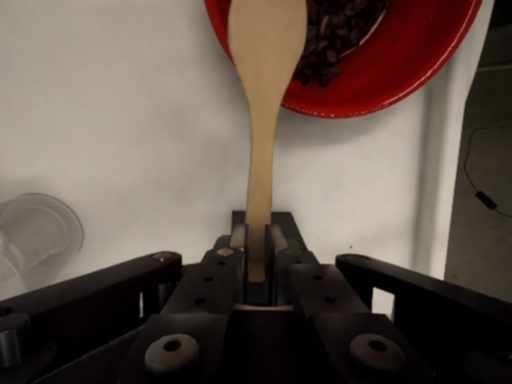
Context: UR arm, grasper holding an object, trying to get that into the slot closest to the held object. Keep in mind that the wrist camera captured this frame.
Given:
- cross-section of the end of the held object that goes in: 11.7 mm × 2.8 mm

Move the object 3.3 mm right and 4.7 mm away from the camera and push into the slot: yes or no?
No. That move goes the wrong way. Turn the object 3.7° counterclockwise, as seen from its rear end. Move the object 3.3 mm right and 4.7 mm towards the camera. Then push it straight in.
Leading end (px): (255, 281)
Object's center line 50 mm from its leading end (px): (260, 182)
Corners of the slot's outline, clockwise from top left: (247, 303), (274, 303), (275, 309), (247, 309)
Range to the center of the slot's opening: 15.5 cm
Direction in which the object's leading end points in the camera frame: [-0.04, 0.95, 0.29]
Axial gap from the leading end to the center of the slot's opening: 10.6 mm
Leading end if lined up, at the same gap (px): (262, 287)
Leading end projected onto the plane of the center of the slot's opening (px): (254, 299)
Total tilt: 1.3°
